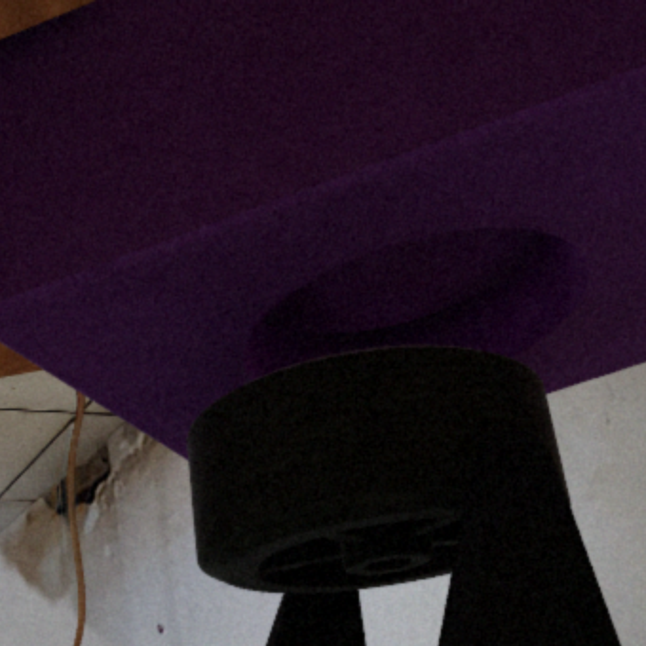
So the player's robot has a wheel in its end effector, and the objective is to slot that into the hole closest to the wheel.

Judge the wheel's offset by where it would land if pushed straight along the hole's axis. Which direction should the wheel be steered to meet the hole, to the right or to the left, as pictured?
It should be steered to the right.
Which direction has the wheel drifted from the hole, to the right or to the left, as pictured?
It has drifted to the left.
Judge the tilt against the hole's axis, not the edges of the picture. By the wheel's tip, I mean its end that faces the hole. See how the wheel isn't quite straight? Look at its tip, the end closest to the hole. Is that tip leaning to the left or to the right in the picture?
Right
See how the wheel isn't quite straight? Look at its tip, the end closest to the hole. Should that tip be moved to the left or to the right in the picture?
Left
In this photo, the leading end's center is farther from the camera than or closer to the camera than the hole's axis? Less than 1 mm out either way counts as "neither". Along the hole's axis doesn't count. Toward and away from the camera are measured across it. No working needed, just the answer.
closer
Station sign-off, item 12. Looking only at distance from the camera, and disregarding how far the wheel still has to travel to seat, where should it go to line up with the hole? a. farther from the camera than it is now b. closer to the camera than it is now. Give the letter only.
a
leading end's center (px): x=363, y=403
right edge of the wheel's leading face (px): x=525, y=373
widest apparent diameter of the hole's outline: 357 px
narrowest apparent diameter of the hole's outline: 150 px
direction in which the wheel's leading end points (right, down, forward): [-0.14, -0.92, 0.37]
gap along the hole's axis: 9.9 mm
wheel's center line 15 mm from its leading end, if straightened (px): x=396, y=525
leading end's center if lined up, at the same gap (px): x=438, y=399
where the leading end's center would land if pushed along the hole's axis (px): x=343, y=328
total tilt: 6 degrees
